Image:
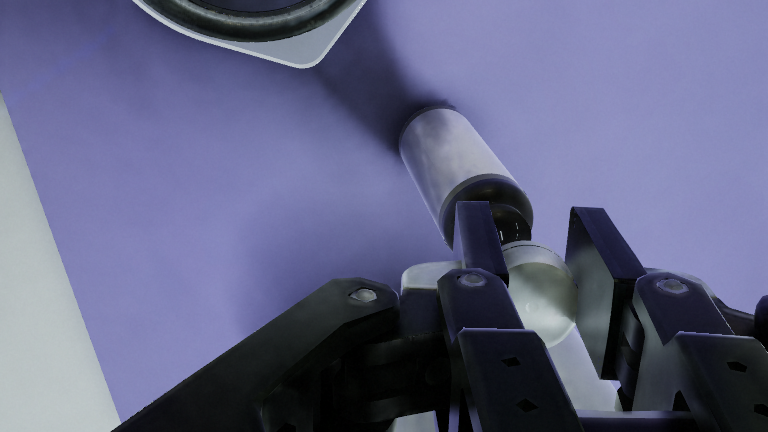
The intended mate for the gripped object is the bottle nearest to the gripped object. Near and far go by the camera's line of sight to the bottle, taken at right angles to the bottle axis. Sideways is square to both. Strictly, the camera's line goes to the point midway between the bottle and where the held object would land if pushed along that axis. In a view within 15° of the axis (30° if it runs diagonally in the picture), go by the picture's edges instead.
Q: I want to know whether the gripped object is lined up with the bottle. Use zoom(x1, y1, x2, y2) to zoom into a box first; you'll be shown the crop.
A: zoom(430, 170, 610, 350)
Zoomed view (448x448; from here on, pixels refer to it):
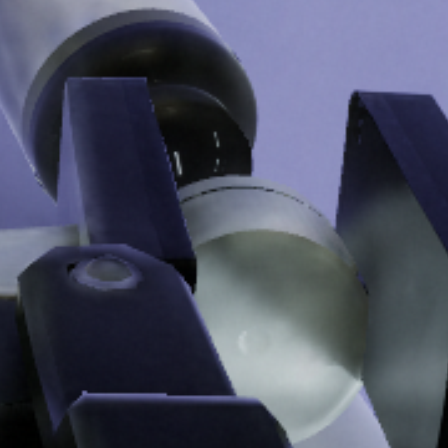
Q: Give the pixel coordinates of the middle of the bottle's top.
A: (175, 178)
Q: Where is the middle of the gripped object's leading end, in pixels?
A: (230, 284)
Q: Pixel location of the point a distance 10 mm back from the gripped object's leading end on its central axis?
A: (248, 327)
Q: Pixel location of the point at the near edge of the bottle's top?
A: (138, 120)
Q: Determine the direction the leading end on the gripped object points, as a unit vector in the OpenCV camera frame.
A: [0.01, -0.29, 0.96]
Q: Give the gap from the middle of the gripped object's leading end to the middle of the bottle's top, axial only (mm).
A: 14.7
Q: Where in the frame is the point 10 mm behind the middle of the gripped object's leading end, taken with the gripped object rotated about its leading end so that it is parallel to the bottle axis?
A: (268, 345)
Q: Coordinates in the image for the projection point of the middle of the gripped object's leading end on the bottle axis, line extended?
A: (225, 257)
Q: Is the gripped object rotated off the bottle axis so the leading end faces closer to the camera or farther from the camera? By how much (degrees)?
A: 15.2° farther
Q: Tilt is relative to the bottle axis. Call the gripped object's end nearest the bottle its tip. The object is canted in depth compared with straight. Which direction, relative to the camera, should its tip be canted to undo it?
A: Toward the camera
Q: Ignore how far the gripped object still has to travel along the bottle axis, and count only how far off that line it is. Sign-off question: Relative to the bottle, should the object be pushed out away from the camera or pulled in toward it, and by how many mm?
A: In toward the camera, 3.0 mm
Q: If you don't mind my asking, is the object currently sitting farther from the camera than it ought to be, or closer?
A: farther
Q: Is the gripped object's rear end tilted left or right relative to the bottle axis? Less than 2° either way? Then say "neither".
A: left
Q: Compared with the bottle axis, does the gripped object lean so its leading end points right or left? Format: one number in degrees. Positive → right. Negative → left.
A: +3.5
